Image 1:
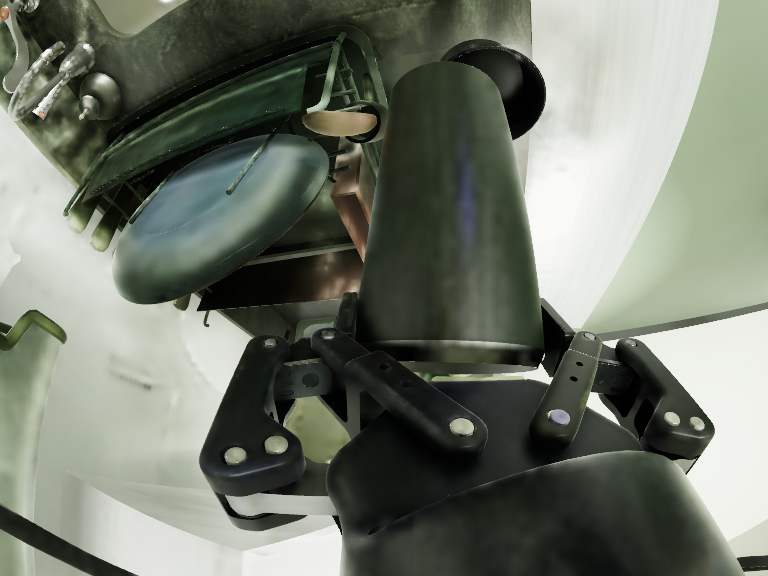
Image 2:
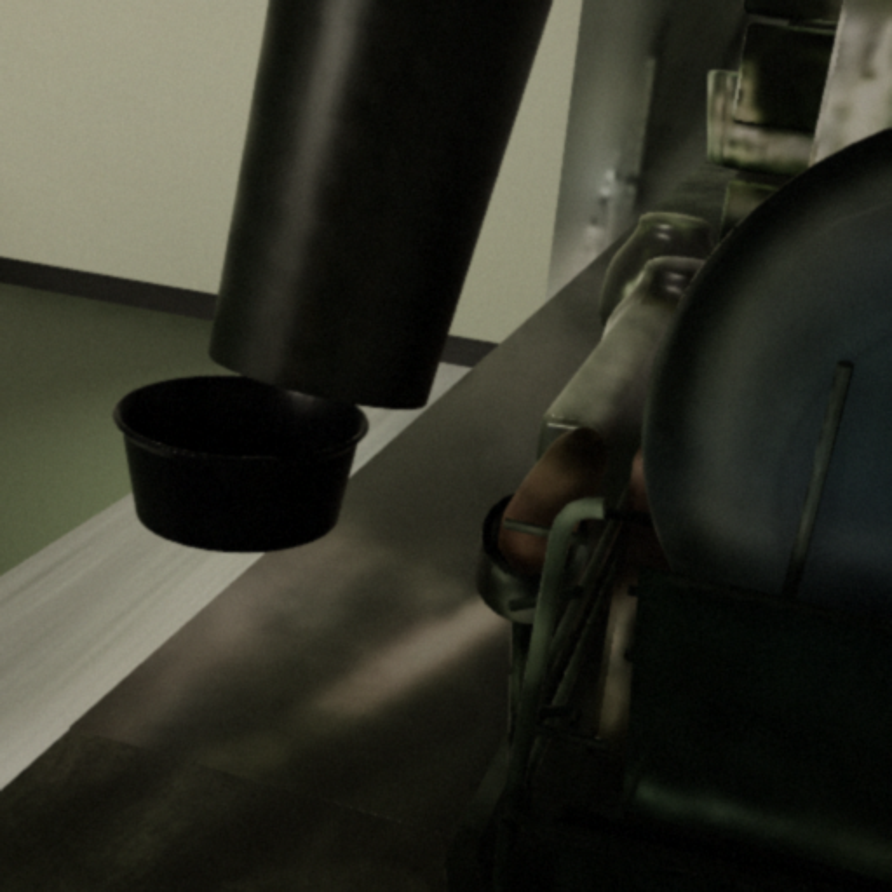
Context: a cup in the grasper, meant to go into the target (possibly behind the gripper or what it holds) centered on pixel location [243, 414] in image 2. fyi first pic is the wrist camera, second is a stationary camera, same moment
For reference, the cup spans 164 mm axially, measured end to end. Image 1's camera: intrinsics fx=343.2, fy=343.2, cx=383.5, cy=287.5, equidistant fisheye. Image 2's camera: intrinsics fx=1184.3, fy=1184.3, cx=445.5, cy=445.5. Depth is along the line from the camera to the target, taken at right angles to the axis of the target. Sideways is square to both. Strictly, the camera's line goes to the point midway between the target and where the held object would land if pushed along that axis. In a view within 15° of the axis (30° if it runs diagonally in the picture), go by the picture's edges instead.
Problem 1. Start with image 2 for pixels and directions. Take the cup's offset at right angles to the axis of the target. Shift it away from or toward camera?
Away
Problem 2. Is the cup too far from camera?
No
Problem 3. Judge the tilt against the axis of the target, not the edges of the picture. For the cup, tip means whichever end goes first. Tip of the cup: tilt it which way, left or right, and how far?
10° to the right
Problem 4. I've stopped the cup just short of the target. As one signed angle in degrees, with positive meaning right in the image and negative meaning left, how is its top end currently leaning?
10°
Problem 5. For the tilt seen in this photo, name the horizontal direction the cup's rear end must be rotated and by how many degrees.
Left, 10°
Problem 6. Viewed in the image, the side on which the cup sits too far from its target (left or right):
Right
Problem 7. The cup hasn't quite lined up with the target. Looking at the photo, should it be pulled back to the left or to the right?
It should be pulled back to the left.
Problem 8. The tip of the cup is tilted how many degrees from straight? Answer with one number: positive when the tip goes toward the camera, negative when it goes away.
+9°
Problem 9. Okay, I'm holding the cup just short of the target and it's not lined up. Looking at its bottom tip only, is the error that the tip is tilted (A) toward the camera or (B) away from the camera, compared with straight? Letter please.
A
